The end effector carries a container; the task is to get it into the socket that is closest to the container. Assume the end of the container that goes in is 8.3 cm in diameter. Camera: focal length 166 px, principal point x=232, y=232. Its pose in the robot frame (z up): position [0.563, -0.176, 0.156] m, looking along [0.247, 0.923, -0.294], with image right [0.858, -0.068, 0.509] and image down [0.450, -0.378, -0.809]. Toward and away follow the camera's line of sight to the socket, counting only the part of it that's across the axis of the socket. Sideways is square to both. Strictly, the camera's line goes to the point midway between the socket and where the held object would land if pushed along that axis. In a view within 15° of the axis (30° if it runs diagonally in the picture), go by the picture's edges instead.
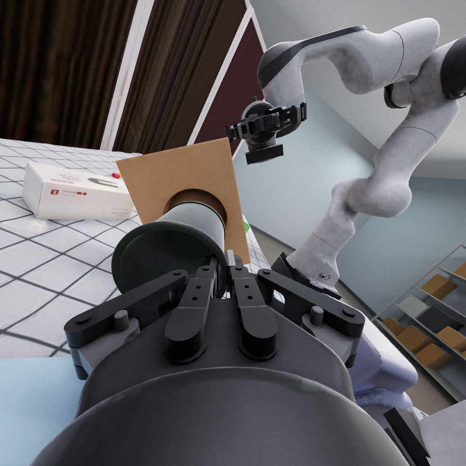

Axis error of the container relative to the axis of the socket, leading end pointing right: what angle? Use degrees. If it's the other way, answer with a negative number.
1

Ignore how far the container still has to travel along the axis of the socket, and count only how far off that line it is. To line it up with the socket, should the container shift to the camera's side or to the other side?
the camera's side

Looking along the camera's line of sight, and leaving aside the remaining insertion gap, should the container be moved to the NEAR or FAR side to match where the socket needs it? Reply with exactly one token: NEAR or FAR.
NEAR

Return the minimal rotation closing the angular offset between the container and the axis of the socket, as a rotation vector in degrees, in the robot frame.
[0, 0, 1]

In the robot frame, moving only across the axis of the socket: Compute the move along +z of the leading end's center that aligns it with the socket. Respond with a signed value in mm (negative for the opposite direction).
11.4

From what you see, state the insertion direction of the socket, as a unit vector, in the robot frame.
[0.00, 1.00, 0.00]
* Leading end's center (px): x=193, y=232
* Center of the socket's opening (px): x=195, y=221
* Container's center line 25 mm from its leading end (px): x=190, y=240
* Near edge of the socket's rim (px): x=207, y=191
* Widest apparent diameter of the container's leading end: 65 px
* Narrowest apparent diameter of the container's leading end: 58 px
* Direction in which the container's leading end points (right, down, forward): [-0.05, -0.37, 0.93]
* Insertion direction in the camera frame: [-0.07, -0.38, 0.92]
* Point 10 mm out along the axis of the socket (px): x=194, y=223

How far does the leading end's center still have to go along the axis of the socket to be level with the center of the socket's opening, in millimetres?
Hard to tell at this size: probably 0 to 14 mm. A closer look would help.
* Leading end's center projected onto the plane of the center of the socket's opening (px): x=195, y=229
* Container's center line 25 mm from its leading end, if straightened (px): x=190, y=240
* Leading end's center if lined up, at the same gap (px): x=194, y=223
